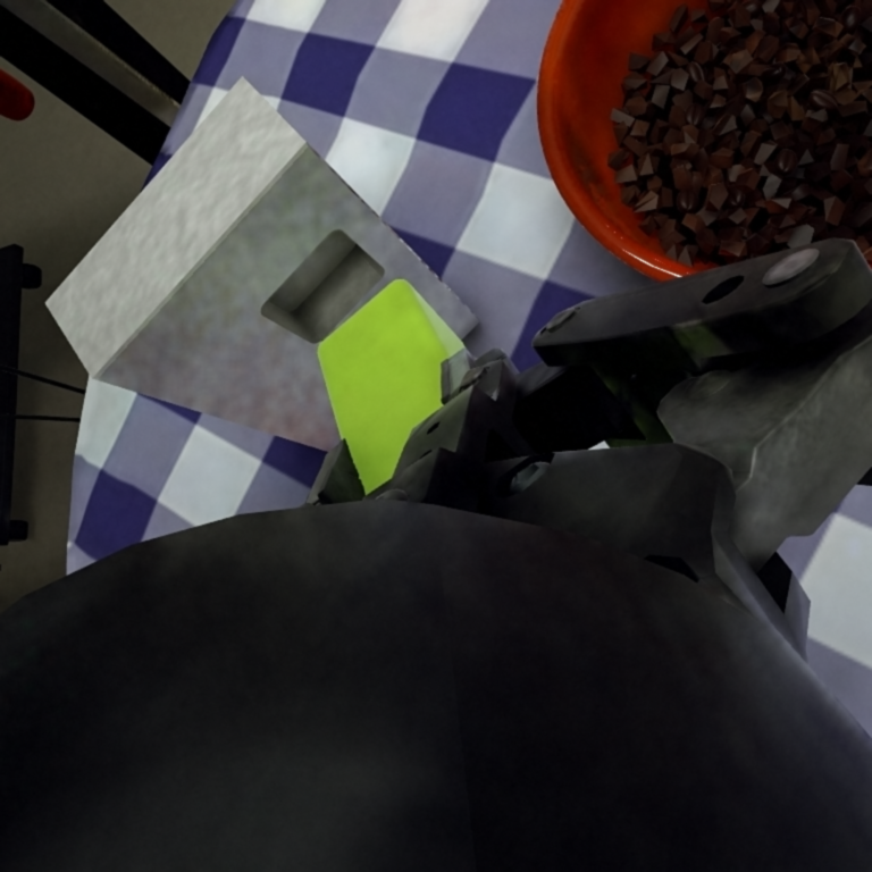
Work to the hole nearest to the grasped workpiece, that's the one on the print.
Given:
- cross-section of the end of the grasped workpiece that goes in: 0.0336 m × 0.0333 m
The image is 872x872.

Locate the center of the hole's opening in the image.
(325, 290)
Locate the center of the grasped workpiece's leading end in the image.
(390, 344)
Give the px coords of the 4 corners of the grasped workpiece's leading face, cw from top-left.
(312, 346), (399, 272), (463, 343), (382, 408)
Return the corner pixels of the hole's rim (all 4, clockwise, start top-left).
(336, 225), (388, 271), (316, 346), (255, 312)
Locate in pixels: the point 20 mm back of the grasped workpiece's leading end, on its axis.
(406, 381)
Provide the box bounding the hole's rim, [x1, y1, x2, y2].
[255, 225, 388, 346]
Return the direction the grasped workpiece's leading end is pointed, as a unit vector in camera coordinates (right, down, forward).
[-0.27, -0.60, 0.76]
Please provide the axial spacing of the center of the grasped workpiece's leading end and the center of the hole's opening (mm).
28.3
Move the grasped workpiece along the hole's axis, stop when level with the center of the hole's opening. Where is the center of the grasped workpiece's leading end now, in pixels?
(338, 285)
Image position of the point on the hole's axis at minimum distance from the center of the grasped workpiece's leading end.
(377, 351)
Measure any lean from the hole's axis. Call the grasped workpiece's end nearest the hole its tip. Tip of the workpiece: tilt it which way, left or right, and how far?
10° to the left
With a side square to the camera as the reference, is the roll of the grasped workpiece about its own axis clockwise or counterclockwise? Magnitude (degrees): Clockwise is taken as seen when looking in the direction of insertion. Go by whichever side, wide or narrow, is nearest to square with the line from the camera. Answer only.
19 deg counterclockwise
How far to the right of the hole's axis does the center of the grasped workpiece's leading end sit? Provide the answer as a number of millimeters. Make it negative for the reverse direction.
4.0
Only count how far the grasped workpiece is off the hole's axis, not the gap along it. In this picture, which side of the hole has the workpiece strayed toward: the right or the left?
It has strayed toward the right.
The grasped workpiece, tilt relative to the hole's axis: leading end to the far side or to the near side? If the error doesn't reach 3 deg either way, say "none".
far side
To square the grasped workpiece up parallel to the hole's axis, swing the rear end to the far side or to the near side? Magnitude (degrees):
28 deg to the far side
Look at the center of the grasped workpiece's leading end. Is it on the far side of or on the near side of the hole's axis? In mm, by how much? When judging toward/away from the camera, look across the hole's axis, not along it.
2.0 mm to the far side
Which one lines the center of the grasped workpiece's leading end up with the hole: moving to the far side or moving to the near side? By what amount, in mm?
2.0 mm to the near side
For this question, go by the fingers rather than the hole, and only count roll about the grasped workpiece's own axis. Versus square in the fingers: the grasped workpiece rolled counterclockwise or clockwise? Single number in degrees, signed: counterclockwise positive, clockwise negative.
1
